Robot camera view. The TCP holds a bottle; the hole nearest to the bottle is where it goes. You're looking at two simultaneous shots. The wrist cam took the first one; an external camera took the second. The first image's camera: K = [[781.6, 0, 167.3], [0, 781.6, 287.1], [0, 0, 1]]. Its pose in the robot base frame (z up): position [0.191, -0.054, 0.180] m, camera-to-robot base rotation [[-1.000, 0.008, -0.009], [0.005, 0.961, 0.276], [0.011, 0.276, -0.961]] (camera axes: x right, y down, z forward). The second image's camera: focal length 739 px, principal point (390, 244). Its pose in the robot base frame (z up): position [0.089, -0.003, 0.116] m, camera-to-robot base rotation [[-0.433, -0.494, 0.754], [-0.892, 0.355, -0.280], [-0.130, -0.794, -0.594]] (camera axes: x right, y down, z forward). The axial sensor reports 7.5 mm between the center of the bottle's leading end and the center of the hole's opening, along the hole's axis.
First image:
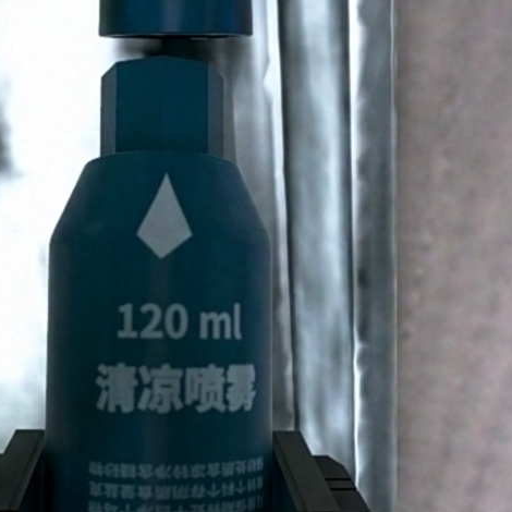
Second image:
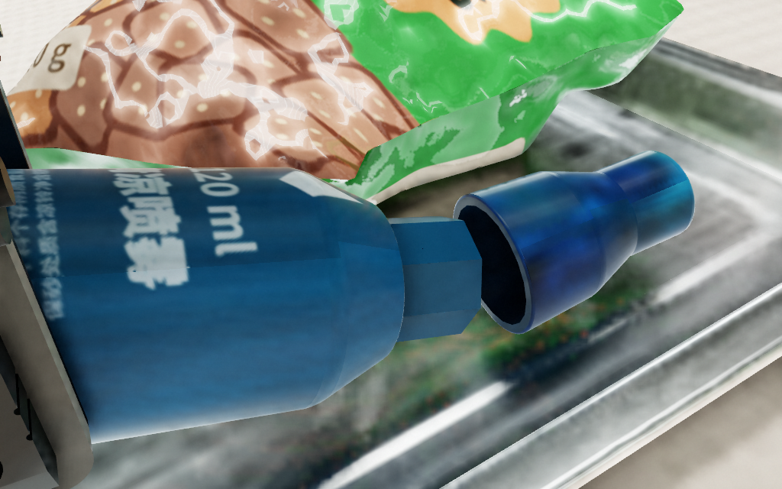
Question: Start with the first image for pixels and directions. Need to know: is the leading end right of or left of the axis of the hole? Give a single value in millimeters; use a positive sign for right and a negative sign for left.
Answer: -2.6
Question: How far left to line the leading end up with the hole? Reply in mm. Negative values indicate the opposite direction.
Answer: -2.6
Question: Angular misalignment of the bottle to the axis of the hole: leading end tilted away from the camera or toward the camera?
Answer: away
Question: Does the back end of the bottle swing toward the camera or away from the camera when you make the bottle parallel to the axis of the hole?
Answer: away
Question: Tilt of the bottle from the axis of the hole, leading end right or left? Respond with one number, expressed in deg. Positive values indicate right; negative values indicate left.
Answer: +1
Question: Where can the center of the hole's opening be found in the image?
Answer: (175, 36)
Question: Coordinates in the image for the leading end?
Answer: (162, 77)
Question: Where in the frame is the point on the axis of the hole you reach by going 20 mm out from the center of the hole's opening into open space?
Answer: (175, 143)
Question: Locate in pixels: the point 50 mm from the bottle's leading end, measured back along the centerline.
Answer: (159, 337)
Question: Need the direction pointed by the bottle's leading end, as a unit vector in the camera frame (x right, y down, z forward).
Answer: [0.01, -1.00, 0.07]
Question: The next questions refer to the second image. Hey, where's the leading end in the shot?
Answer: (450, 273)
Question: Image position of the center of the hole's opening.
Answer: (489, 265)
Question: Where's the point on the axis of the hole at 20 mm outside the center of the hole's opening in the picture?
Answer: (398, 303)
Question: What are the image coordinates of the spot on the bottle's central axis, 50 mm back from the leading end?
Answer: (191, 295)
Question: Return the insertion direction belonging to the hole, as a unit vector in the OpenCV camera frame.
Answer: [0.89, -0.35, 0.28]
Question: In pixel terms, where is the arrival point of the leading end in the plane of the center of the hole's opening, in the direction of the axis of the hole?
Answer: (482, 260)
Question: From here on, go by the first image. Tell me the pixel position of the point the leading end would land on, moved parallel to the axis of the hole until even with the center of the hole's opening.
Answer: (161, 36)
